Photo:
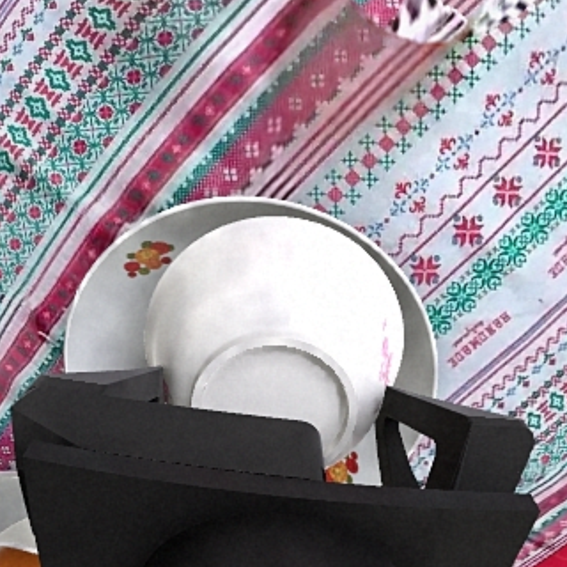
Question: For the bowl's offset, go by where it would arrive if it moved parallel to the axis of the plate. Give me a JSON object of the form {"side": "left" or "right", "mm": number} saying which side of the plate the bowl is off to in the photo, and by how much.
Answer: {"side": "right", "mm": 9.4}
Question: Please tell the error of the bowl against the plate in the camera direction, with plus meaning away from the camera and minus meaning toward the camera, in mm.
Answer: -28.5 mm
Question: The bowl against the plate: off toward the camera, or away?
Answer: toward the camera
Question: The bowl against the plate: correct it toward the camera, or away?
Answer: away
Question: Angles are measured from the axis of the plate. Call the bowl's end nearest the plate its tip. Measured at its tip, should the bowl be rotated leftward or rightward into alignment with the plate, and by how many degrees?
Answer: Rightward, 3°
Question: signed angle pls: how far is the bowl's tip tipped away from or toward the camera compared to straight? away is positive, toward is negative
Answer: +4°
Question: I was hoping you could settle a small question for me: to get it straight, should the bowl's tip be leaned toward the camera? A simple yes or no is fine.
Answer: Yes
